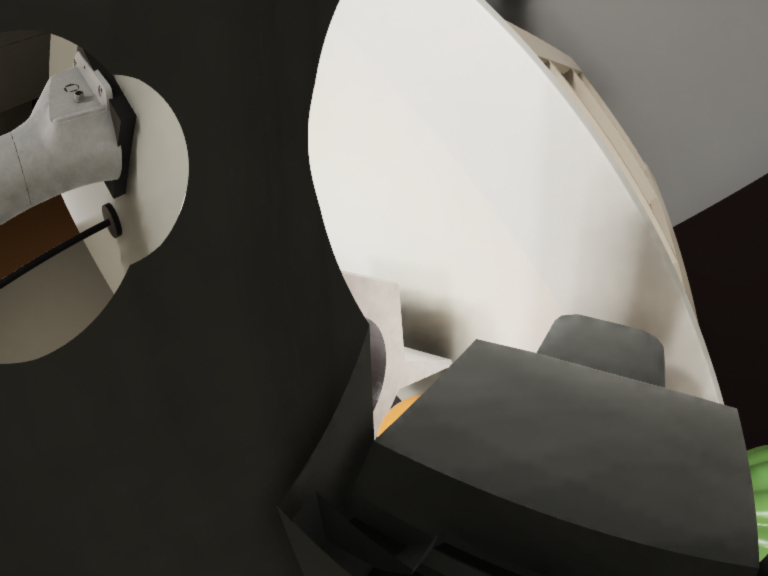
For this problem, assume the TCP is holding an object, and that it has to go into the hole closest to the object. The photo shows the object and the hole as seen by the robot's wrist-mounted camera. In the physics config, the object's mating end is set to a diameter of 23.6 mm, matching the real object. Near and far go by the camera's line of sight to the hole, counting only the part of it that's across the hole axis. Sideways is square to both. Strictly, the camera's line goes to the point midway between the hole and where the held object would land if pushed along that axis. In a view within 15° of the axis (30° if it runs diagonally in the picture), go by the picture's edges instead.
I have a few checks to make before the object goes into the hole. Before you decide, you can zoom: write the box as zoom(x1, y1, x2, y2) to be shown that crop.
zoom(180, 250, 490, 560)
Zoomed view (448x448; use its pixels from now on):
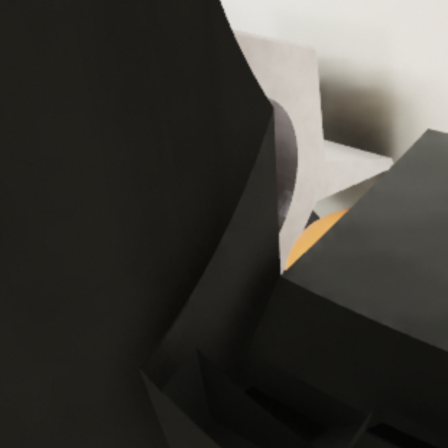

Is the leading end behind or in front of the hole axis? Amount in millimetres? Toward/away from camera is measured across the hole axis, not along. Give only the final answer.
behind, 12.6 mm

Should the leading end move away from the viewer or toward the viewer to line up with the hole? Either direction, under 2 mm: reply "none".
toward

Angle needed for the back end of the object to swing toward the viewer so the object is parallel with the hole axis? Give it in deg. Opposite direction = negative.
1

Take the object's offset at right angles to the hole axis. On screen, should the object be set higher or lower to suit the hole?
higher

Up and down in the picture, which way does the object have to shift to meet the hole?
Up
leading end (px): (295, 254)
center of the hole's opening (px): (239, 200)
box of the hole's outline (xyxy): [162, 96, 297, 298]
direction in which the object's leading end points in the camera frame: [-0.85, -0.17, 0.51]
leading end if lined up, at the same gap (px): (268, 211)
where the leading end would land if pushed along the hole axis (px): (269, 243)
